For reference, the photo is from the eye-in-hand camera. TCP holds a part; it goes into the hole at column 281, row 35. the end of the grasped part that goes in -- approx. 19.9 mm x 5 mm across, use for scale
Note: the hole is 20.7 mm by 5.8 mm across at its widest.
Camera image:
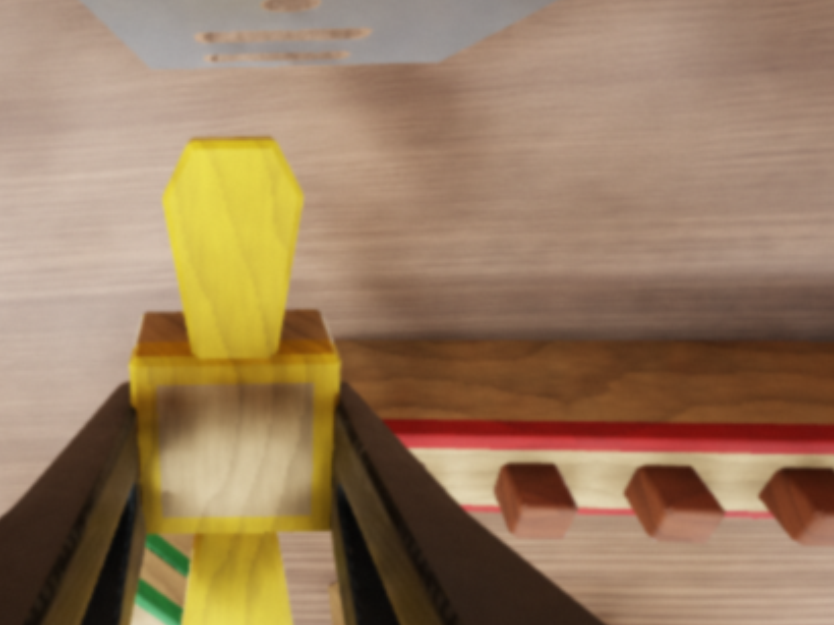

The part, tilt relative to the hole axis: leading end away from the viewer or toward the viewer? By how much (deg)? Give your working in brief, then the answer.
If it were straight, the part would be seen about 88° from end-on
It's seen about 100° from end-on
Its back end leans 100 - 88 = 12° away from the viewer, so its leading end points toward the viewer
=> toward, 12°

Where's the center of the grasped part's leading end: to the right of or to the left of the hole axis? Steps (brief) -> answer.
Leading end at [231, 138], hole at [281, 35]
Gap along the axis ≈ 13.3 mm
Pushed straight in, it lands at [230, 43]
Its miss has a component of 51.3 px to the left
Scale that way ≈ 7.37 px/mm
Offset = 51.3 / 7.37 = 7.0 mm
=> left

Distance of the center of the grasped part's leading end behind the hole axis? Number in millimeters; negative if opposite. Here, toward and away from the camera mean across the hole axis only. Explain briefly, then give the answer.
Leading end at [231, 138], hole at [281, 35]
Gap along the axis ≈ 13.3 mm
Pushed straight in, it lands at [230, 43]
Its miss has a component of 6.0 px away from the viewer
Scale that way ≈ 1.62 px/mm
Offset = 6.0 / 1.62 = 3.7 mm
=> 3.7

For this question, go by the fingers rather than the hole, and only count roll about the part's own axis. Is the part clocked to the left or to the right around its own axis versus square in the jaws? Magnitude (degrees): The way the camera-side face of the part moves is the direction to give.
right, 2°

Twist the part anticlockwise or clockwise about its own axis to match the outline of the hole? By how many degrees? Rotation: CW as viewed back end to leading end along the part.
anticlockwise, 3°

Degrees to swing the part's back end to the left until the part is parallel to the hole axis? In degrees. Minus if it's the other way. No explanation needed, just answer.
-1

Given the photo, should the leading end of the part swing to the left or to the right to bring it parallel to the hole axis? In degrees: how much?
left, 1°
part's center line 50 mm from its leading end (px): [235, 448]
